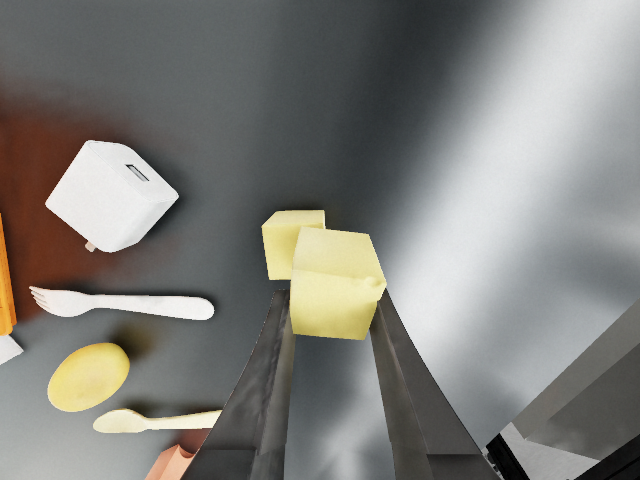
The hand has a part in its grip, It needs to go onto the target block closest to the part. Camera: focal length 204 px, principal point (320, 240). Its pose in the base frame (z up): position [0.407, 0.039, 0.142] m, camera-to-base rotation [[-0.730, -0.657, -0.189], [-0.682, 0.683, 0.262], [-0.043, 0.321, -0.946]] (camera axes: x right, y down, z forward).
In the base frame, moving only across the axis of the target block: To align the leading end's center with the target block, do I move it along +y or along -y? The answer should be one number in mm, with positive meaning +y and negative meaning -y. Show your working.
Move right ≈ -19.7 mm, along [-0.85, -0.52, 0.00]
Move farther from the camera ≈ 4.7 mm, along [-0.52, 0.85, 0.00]
y: -19.7 × -0.52 + 4.7 × 0.85 = 14.2 mm
Answer: 14.2

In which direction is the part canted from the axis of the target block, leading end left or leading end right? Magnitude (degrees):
left, 4 degrees

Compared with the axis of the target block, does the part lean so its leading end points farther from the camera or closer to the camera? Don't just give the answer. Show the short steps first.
If it were straight, the part would be seen about 24° from end-on
It's seen about 36° from end-on
Its back end leans 36 - 24 = 12° farther from the camera, so its leading end points closer to the camera
Answer: closer

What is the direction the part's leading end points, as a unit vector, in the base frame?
[0.16, -0.14, -0.98]

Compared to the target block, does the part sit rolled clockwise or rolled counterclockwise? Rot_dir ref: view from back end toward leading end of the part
clockwise

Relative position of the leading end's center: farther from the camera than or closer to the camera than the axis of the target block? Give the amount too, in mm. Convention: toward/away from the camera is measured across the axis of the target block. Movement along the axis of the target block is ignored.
closer, 4.7 mm

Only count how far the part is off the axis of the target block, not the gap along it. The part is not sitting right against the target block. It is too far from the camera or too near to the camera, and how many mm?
Too near to the camera, by 4.7 mm.

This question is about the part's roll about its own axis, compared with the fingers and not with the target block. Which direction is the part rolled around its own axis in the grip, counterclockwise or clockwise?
clockwise

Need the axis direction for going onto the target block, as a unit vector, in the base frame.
[0.00, 0.00, -1.00]

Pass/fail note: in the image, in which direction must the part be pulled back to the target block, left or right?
Left

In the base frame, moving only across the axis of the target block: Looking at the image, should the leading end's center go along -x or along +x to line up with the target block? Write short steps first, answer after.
Move right ≈ -19.7 mm, along [-0.85, -0.52, 0.00]
Move farther from the camera ≈ 4.7 mm, along [-0.52, 0.85, 0.00]
x: -19.7 × -0.85 + 4.7 × -0.52 = 14.3 mm
Answer: +x

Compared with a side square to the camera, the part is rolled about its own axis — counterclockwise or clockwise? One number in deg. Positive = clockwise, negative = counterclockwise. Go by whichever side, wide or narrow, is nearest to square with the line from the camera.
10
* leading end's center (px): (330, 258)
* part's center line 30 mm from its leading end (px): (332, 302)
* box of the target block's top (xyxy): [261, 223, 325, 280]
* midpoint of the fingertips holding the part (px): (328, 298)
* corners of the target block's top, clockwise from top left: (261, 224), (324, 223), (325, 280), (268, 280)
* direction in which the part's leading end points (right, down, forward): [0.02, -0.52, 0.86]
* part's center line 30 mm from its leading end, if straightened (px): (330, 289)
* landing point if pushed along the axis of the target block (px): (330, 252)
